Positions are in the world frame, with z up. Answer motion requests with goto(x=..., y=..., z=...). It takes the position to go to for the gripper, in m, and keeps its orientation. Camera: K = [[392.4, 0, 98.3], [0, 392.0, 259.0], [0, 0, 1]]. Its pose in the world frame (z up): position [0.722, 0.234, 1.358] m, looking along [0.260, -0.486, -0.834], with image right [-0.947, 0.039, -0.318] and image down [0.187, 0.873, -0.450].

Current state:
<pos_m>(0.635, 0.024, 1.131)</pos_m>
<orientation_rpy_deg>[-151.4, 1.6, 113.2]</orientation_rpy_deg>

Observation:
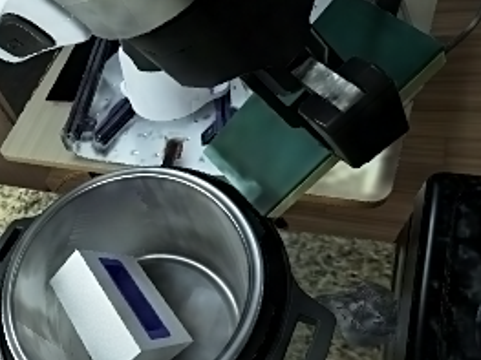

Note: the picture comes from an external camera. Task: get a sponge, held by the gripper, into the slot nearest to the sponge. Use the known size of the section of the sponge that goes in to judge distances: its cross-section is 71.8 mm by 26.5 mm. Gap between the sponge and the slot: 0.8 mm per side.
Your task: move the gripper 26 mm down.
goto(x=0.635, y=0.024, z=1.105)
